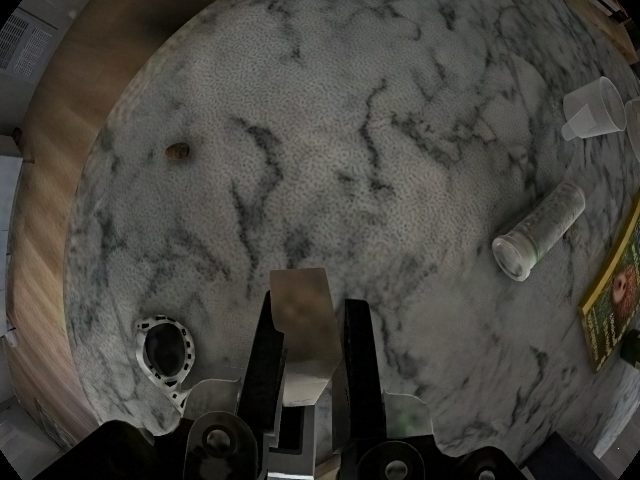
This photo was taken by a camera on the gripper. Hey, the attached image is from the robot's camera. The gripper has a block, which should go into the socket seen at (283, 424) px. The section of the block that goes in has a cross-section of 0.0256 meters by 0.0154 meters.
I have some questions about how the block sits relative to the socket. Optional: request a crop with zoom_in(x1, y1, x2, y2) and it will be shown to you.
zoom_in(160, 180, 460, 480)
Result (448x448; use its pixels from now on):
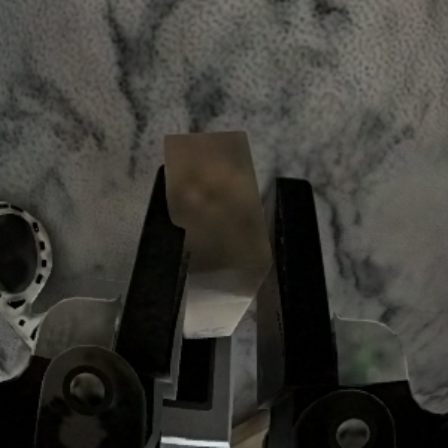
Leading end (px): (203, 301)
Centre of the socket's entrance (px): (184, 364)
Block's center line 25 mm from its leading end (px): (202, 282)
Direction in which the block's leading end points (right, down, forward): [-0.08, 0.68, 0.73]
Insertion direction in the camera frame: [0.00, 0.82, 0.57]
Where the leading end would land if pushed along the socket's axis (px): (205, 317)
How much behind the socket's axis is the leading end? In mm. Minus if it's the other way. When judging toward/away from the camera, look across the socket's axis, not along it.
15.6
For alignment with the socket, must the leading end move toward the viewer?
Yes
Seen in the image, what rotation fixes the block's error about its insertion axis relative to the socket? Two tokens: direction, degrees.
clockwise 10
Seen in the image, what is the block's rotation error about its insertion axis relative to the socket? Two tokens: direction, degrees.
anticlockwise 10
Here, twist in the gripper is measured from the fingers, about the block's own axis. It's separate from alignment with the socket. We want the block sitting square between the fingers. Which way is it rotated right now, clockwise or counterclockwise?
Right now it's rotated counterclockwise, by 12°.
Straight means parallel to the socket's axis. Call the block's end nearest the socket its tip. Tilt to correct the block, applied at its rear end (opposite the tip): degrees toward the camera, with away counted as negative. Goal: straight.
-13°
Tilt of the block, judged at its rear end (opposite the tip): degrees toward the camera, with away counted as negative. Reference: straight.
13°
